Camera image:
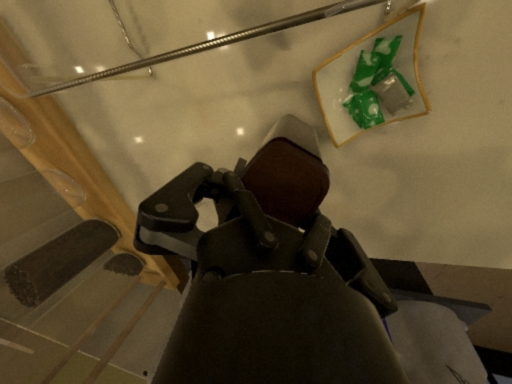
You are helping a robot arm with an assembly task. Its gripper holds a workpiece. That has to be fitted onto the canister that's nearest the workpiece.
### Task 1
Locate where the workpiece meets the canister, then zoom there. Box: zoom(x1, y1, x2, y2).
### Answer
zoom(180, 70, 360, 250)
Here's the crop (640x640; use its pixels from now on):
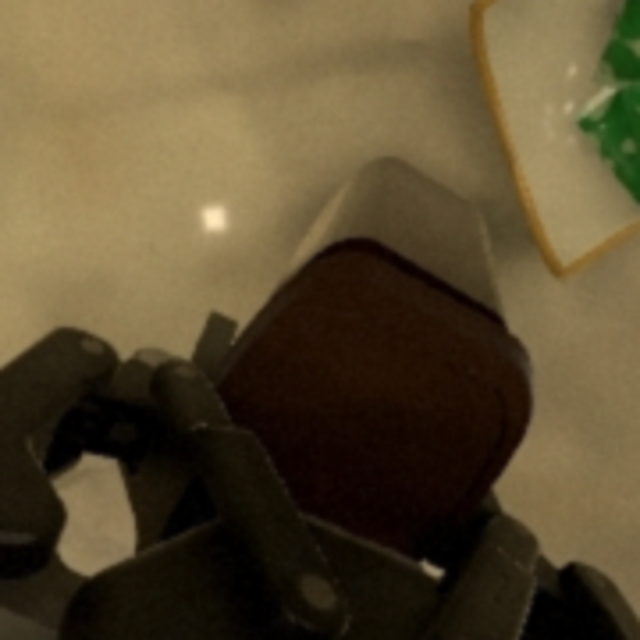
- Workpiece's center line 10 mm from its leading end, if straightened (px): (321, 478)
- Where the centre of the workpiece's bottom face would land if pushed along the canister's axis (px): (337, 415)
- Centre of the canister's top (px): (337, 413)
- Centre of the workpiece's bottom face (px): (328, 454)
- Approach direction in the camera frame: [0.23, -0.56, 0.79]
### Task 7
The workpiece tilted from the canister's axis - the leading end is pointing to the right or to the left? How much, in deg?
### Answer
Left, 6°
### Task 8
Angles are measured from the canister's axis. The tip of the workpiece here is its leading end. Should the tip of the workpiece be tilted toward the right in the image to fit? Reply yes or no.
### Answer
yes
